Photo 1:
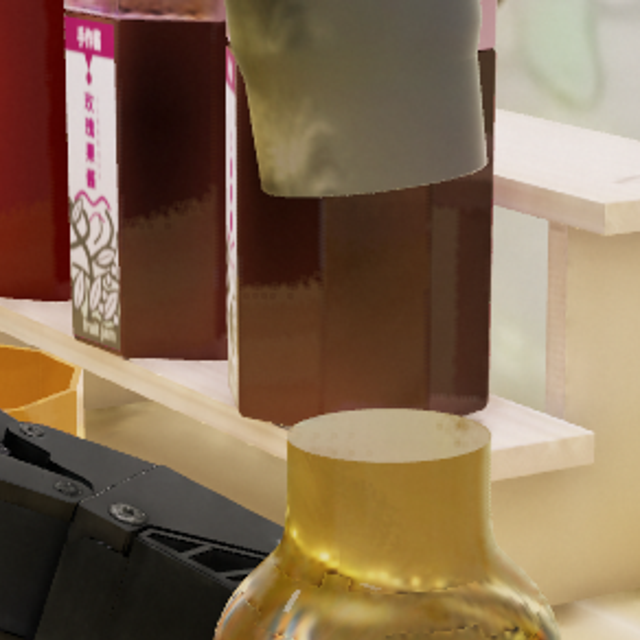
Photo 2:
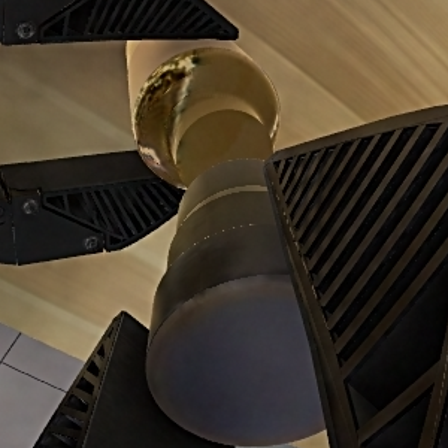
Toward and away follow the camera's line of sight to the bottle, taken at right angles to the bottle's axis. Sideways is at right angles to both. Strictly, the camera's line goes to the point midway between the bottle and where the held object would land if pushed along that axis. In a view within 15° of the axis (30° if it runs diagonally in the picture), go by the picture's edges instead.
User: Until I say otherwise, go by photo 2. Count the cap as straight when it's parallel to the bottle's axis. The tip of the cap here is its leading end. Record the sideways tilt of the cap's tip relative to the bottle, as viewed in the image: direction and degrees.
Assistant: Right, 7°

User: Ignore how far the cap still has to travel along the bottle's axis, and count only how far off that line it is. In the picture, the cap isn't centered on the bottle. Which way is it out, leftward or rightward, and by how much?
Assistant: Leftward, 2 mm
